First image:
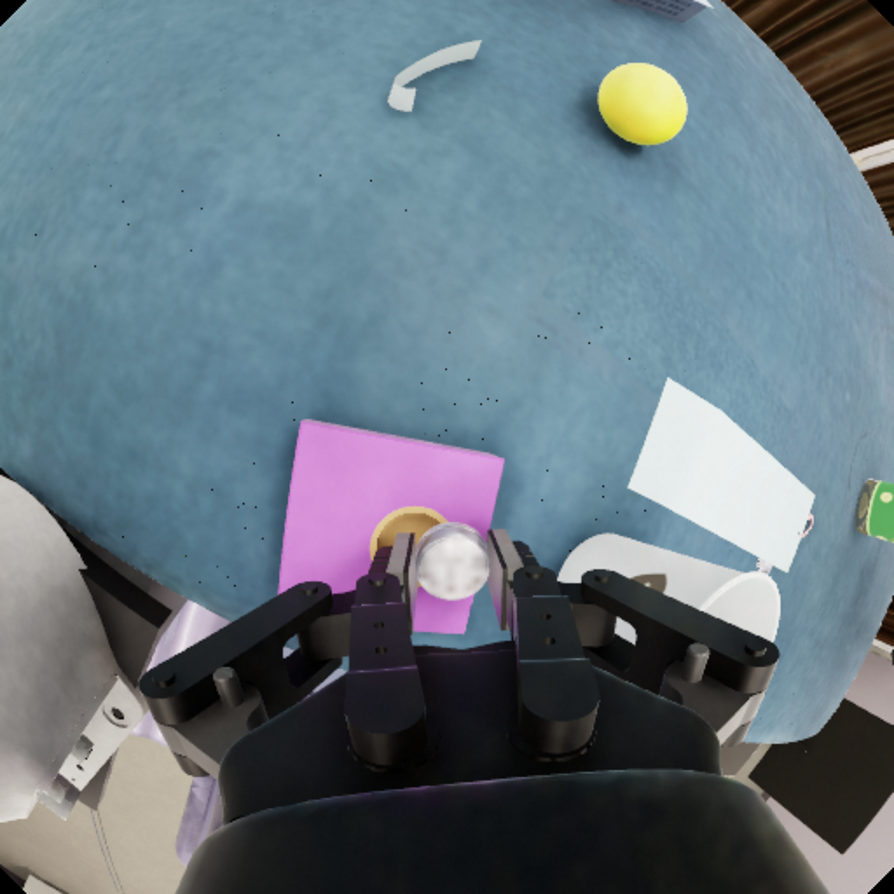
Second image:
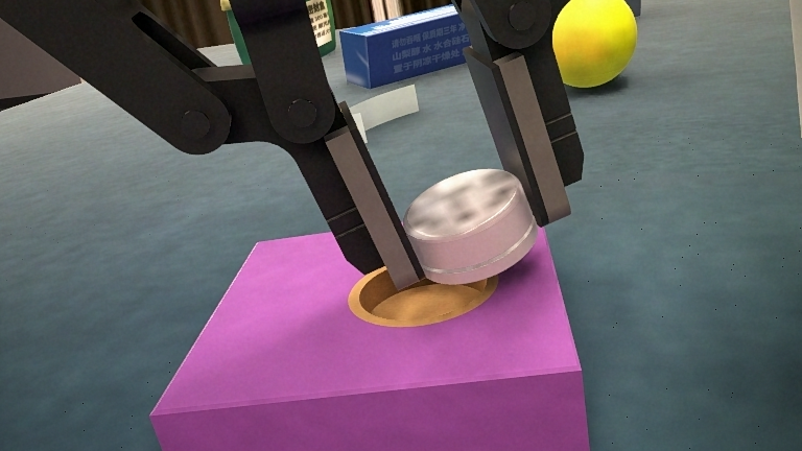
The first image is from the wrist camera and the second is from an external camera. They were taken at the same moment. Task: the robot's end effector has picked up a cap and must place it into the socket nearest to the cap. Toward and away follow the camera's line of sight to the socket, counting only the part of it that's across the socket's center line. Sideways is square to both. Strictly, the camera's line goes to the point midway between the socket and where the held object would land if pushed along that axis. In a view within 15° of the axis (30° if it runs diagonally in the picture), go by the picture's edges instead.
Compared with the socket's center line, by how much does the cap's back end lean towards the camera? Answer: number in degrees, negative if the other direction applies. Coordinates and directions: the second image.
6.6
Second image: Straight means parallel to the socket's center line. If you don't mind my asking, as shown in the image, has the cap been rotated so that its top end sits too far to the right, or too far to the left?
Its top end sits 11.2° too far to the left.
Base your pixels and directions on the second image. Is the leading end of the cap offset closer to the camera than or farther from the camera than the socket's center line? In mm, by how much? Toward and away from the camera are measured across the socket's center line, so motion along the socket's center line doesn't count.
0.3 mm farther
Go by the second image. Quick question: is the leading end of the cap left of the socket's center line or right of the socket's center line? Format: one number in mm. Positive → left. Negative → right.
-13.6
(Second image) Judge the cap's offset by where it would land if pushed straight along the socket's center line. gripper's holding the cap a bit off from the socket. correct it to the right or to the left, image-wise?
to the left
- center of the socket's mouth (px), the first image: (413, 548)
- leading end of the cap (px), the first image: (451, 555)
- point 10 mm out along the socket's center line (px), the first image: (417, 557)
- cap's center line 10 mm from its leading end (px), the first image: (452, 567)
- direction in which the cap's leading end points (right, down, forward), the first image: [-0.03, -0.20, 0.98]
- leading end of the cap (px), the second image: (477, 245)
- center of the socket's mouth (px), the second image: (422, 286)
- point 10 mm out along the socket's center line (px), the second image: (415, 246)
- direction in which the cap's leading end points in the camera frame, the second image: [0.36, 0.81, 0.46]
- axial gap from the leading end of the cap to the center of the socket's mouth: 7.7 mm
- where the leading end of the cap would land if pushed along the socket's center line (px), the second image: (482, 276)
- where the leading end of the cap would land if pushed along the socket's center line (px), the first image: (447, 548)
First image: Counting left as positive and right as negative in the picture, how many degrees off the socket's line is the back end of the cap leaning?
12.9°
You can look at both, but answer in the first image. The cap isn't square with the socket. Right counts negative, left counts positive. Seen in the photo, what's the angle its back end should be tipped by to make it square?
-12.9°
